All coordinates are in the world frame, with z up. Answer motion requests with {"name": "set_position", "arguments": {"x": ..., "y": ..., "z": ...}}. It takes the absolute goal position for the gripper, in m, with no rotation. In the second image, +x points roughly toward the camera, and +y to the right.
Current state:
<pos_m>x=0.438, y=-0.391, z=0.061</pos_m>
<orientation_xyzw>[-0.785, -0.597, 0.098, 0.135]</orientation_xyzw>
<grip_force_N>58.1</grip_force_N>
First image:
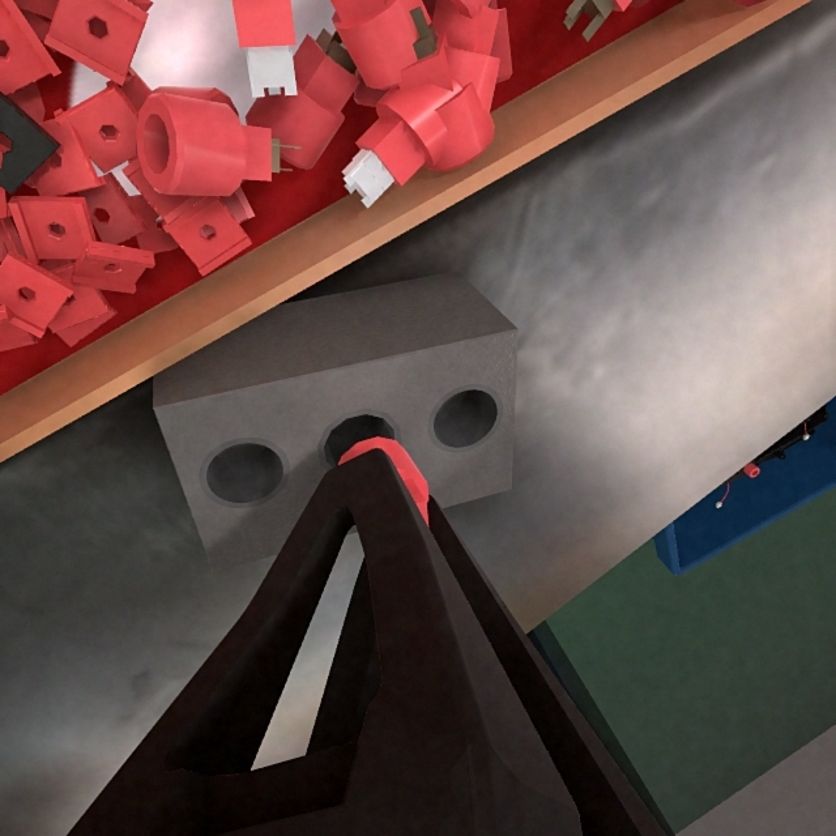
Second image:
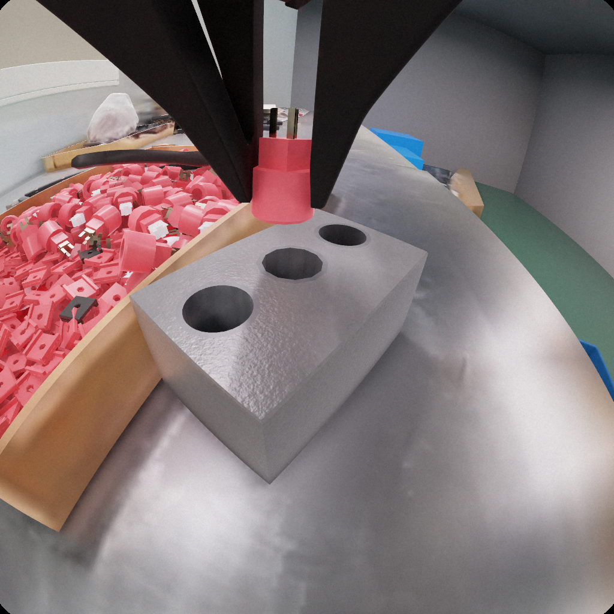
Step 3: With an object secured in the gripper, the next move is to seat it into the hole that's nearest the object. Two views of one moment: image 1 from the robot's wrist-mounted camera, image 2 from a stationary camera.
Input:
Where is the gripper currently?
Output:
x=0.438, y=-0.391, z=0.061
